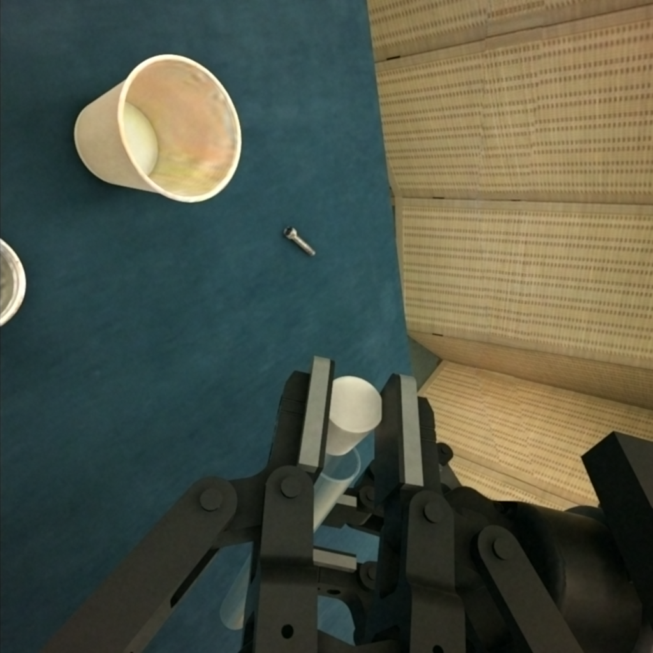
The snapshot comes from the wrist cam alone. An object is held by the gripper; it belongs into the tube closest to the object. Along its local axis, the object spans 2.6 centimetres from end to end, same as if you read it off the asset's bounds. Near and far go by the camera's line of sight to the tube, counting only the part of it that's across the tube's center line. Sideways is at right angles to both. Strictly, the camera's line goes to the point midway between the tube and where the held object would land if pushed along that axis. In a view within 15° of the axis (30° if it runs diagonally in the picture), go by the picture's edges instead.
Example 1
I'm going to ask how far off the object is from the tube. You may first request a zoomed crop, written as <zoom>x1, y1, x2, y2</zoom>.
<zoom>230, 370, 390, 530</zoom>
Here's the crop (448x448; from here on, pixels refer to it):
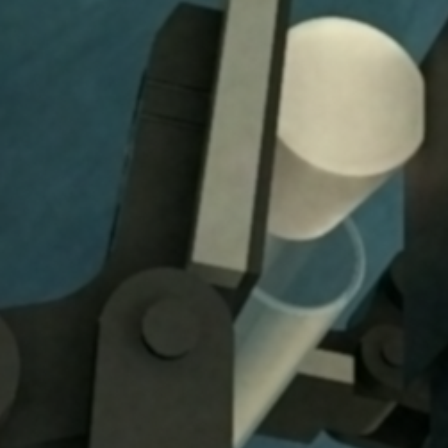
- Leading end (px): (291, 186)
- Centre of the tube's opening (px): (295, 242)
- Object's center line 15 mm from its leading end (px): (321, 135)
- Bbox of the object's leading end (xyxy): [234, 133, 347, 242]
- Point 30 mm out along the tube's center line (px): (376, 116)
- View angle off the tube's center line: 38°
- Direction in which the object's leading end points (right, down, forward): [-0.23, 0.60, 0.77]
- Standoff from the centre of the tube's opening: 13 mm
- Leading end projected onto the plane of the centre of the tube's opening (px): (260, 237)

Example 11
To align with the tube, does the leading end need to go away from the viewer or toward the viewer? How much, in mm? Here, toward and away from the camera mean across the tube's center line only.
3 mm away

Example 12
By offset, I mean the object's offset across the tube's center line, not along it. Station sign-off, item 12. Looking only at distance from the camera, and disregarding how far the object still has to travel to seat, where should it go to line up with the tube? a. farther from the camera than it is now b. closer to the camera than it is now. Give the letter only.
a

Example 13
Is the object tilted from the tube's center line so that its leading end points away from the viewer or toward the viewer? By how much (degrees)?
11° away

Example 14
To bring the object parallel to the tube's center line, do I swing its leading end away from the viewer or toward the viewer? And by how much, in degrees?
11° toward
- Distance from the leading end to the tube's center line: 5 mm
